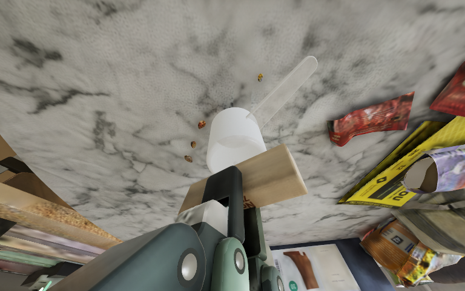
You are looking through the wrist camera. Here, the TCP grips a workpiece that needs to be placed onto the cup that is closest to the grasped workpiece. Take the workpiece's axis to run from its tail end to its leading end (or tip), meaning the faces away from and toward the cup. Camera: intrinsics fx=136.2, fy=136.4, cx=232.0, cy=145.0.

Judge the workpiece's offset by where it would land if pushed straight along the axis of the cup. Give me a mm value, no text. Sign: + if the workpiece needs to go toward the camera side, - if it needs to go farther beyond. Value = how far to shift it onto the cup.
2.9

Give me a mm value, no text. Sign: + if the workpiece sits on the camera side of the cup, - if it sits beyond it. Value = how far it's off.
-2.9

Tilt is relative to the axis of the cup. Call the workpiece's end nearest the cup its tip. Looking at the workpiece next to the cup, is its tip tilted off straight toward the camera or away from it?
Its tip is tilted off away from the camera.

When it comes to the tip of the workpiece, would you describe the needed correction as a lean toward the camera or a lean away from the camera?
Toward

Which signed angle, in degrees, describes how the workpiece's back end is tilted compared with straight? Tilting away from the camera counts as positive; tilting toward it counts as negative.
-4°

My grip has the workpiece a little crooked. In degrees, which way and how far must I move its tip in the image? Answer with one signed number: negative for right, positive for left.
7°

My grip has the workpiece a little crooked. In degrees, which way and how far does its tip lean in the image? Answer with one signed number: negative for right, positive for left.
-7°

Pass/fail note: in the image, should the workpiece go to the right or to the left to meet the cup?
To the right

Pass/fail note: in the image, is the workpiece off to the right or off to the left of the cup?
Off to the left
